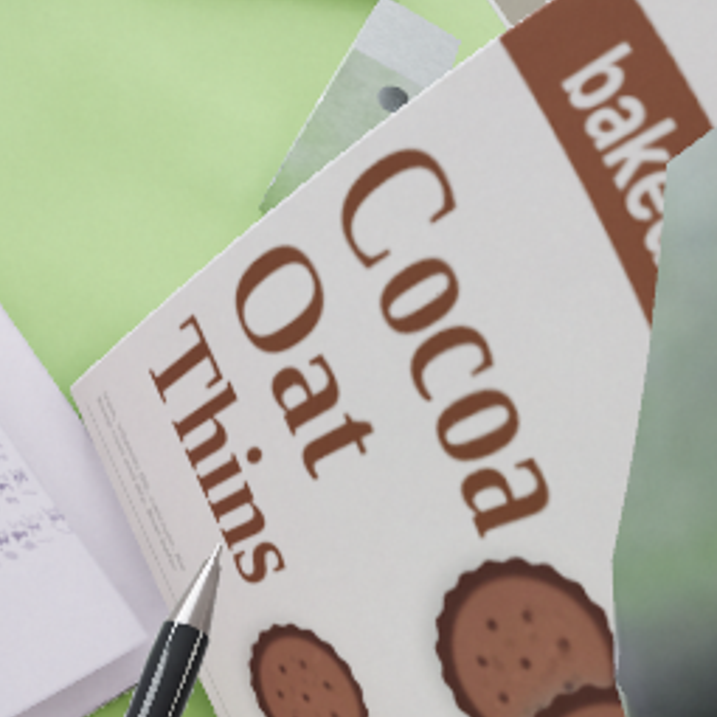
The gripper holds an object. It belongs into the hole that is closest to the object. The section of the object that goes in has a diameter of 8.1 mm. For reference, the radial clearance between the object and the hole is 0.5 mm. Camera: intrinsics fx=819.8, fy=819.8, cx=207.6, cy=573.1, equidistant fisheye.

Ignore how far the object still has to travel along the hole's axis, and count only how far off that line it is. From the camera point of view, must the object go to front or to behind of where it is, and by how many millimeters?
To behind, 9.4 mm
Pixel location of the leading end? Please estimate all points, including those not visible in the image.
(220, 543)
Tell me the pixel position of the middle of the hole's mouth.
(393, 99)
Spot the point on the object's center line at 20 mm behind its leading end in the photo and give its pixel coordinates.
(176, 656)
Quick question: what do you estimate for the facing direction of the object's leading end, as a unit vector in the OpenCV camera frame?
[0.34, -0.86, 0.39]
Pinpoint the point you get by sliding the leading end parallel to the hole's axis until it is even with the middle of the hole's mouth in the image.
(411, 77)
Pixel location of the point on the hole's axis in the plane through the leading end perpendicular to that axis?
(199, 560)
